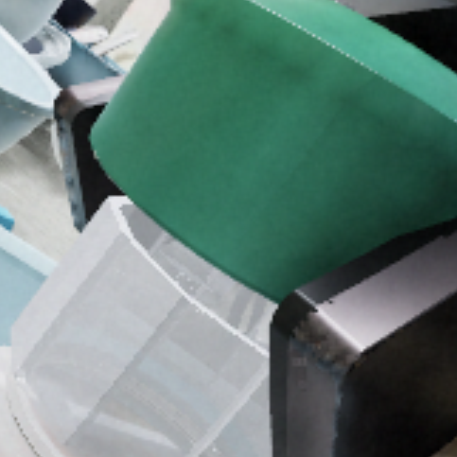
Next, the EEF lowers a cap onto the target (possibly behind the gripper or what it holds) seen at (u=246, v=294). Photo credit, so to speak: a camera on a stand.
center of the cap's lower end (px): (258, 235)
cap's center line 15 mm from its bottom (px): (338, 113)
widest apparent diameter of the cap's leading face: 396 px
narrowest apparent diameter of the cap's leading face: 88 px
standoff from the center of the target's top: 5.9 mm
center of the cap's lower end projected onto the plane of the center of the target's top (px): (224, 280)
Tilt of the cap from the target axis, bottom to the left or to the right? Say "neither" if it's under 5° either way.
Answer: neither
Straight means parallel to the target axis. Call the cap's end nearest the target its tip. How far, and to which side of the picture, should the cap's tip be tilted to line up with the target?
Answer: 3° to the left
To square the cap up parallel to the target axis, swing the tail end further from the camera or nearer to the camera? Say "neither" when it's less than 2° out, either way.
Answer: further
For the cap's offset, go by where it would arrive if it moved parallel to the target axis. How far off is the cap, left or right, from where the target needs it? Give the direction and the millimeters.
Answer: 2.6 mm left
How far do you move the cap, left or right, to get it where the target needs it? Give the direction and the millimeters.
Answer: 2.6 mm right
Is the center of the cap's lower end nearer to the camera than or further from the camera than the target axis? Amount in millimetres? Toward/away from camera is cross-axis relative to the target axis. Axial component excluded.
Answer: nearer, 0.8 mm
